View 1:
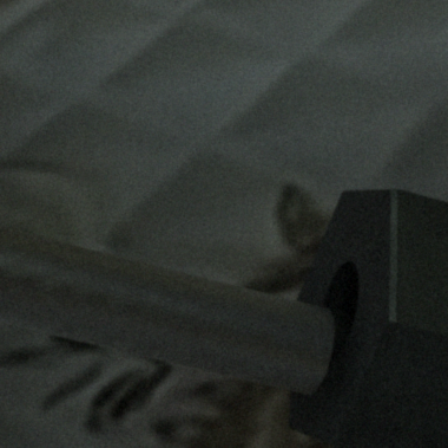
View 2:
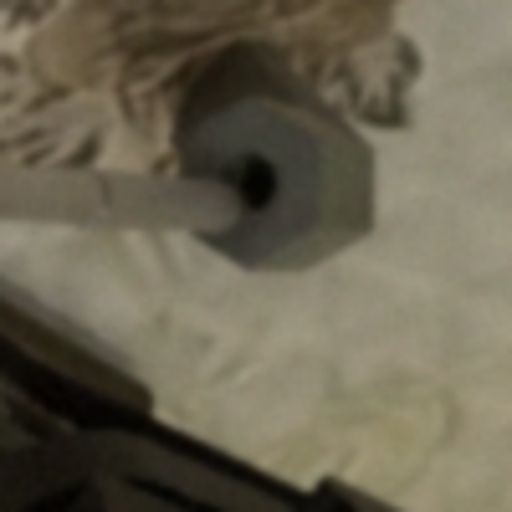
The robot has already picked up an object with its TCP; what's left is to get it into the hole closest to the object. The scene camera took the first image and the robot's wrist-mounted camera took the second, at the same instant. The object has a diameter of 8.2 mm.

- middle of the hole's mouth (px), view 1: (338, 311)
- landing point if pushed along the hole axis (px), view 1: (342, 357)
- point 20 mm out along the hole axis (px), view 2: (201, 176)
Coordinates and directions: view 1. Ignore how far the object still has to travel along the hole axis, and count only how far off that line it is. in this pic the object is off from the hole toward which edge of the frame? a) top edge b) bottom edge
b
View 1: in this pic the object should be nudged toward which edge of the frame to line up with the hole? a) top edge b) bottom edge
a
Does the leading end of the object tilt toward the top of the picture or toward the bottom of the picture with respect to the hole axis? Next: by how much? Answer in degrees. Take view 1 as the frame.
0°
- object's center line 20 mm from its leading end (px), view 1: (117, 303)
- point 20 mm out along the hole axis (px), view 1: (145, 263)
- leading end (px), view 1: (317, 351)
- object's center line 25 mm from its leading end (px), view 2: (155, 202)
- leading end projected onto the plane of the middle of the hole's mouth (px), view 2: (222, 207)
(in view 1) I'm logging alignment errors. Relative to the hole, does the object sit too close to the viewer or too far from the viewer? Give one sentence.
It sits too close to the viewer.
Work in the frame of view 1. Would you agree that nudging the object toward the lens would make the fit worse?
Yes
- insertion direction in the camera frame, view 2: [0.42, 0.07, 0.91]
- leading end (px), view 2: (216, 207)
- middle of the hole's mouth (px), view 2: (247, 182)
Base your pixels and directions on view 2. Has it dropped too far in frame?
Yes
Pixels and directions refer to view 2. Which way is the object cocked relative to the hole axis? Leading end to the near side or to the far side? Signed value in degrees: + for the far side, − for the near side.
0
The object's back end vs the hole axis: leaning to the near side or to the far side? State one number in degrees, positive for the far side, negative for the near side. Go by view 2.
0
